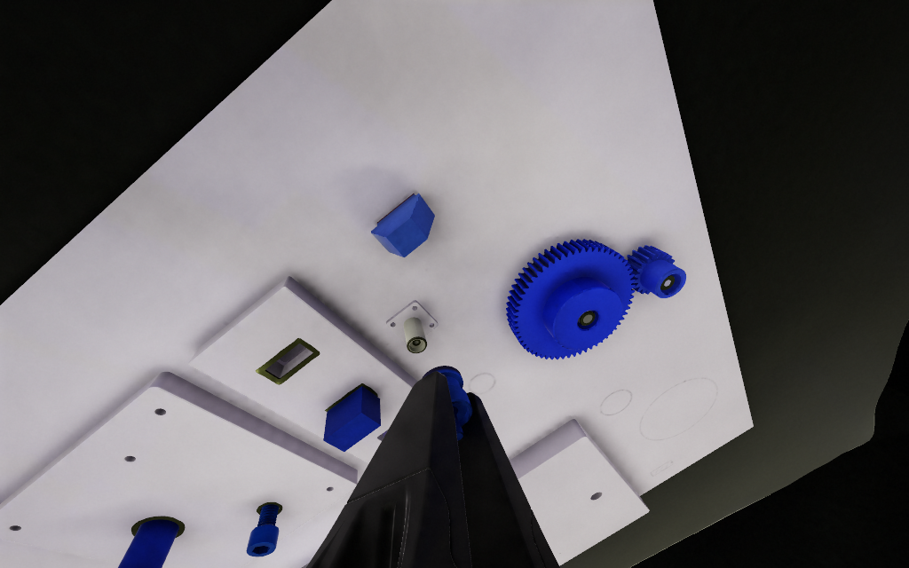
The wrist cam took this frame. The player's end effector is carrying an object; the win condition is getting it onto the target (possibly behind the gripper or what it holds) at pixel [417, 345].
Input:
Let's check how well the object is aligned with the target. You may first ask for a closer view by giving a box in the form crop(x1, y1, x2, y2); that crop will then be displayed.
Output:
crop(360, 290, 530, 460)
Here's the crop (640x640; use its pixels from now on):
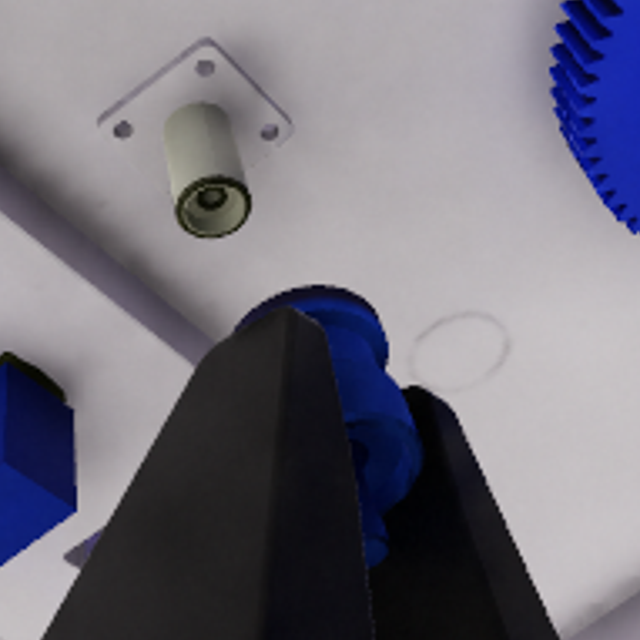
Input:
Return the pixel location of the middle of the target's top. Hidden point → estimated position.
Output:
(214, 210)
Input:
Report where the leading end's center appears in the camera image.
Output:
(303, 343)
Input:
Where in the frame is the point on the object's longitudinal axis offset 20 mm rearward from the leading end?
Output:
(360, 529)
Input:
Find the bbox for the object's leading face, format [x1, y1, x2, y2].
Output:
[223, 281, 380, 401]
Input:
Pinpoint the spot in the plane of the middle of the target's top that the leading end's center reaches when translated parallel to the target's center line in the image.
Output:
(257, 173)
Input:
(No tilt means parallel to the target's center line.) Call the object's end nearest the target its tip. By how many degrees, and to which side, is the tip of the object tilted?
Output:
2° to the left
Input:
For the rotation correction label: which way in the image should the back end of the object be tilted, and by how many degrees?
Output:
Left, 2°
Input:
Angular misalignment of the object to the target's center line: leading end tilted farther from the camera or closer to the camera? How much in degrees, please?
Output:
0°
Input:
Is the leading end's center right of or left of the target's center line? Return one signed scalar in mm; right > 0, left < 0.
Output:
5.4
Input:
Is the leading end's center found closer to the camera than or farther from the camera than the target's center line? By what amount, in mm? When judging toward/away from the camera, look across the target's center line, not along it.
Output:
Closer, 3.5 mm
